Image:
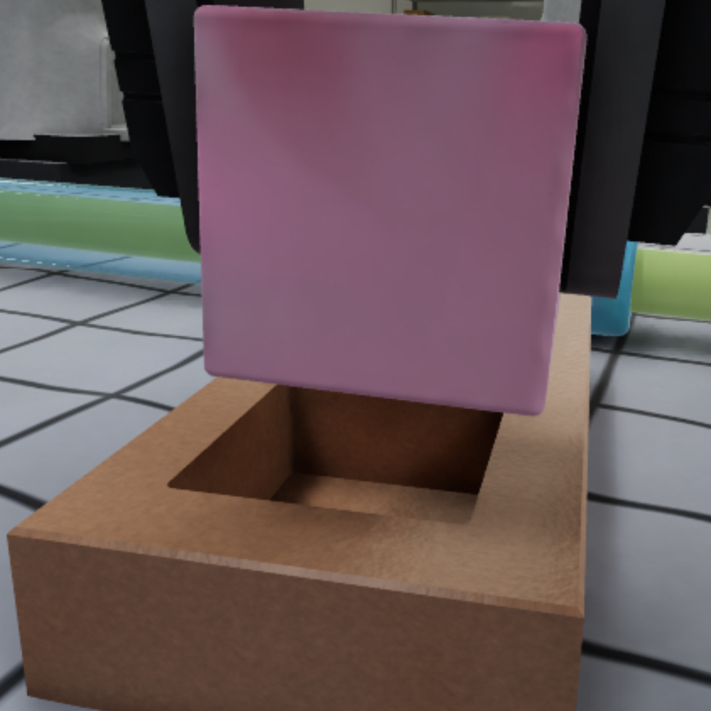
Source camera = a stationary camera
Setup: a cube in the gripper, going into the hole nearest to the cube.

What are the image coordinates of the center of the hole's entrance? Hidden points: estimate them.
[361, 434]

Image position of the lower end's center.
[408, 336]

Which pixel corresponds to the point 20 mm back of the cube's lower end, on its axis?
[416, 163]

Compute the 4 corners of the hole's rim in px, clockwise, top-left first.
[163, 487], [289, 373], [509, 394], [470, 526]

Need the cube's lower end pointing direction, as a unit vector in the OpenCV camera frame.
[-0.06, 0.96, 0.28]

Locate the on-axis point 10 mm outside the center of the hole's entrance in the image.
[361, 363]

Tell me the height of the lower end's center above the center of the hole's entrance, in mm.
17.1

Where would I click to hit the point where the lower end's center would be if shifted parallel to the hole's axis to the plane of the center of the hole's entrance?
[406, 470]

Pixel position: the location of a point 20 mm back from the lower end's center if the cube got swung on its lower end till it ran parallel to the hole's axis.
[412, 162]

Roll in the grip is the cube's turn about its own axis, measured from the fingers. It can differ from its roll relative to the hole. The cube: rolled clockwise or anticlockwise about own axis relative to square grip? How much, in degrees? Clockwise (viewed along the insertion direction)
0°

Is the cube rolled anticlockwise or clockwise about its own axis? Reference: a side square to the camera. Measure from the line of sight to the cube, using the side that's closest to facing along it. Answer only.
Clockwise

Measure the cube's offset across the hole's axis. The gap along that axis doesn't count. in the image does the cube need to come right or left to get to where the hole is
left

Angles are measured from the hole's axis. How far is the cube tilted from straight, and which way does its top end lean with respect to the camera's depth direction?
2 degrees, top end toward the camera

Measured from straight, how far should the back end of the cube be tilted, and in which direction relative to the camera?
2°, away from the camera

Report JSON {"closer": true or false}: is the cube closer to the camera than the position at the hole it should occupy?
{"closer": true}

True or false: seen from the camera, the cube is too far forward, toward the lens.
True

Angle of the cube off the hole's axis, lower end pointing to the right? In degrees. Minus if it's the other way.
-1
